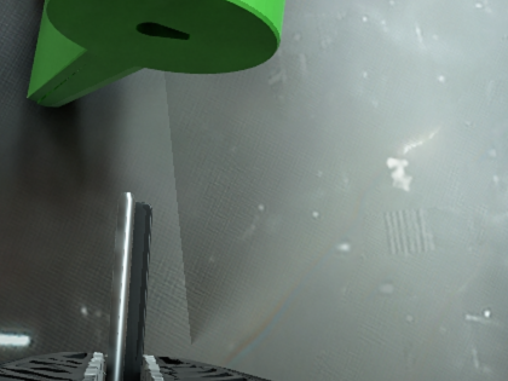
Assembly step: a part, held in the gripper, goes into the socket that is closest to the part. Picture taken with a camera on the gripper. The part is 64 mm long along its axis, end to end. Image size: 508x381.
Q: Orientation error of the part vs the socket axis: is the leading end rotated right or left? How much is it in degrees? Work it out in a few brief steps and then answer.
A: Leading end at (136, 194)
20 mm back along its center line: (125, 336)
If it were straight, that would be at (114, 335)
The difference has a component of 11.6 px right
At about 7.27 px/mm, that's 11.6 / 7.27 = 1.6 mm
Its back end leans asin(1.6 / 20) = 5° that way, so its leading end points left
=> 5° left
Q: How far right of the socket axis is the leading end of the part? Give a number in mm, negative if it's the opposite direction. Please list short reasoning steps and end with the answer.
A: Leading end at (136, 194), socket at (162, 32)
Gap along the axis ≈ 25.5 mm
Pushed straight in, it lands at (161, 28)
Its miss has a component of 1.4 px left
Scale that way ≈ 6.69 px/mm
Offset = 1.4 / 6.69 = 0.2 mm
=> -0.2
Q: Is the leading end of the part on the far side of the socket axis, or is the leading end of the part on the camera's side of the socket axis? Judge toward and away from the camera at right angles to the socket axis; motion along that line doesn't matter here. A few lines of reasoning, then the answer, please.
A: Leading end at (136, 194), socket at (162, 32)
Gap along the axis ≈ 25.5 mm
Pushed straight in, it lands at (161, 28)
Its miss has a component of 3.9 px towards the camera
Scale that way ≈ 2.47 px/mm
Offset = 3.9 / 2.47 = 1.6 mm
=> Camera's side
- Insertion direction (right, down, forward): [0.13, -0.97, 0.21]
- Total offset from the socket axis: 1.6 mm
